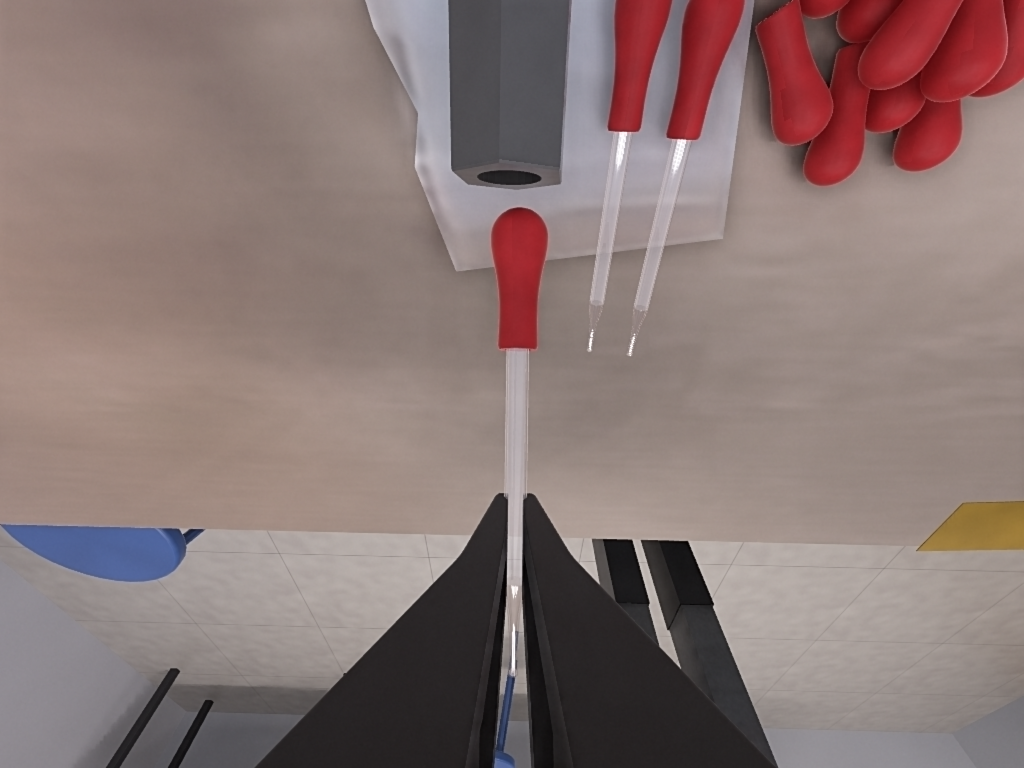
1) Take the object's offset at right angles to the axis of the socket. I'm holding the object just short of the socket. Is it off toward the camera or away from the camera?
It's off away from the camera.
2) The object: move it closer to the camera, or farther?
Closer
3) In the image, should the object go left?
Yes
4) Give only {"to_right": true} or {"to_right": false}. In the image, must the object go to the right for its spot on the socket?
{"to_right": false}
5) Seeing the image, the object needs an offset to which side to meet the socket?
The left
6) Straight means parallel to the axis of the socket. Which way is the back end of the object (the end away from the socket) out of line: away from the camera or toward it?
Toward it
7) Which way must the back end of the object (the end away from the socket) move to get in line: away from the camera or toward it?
Away from the camera
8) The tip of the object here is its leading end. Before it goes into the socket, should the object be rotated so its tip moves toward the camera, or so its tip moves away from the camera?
It should be rotated so its tip moves toward the camera.
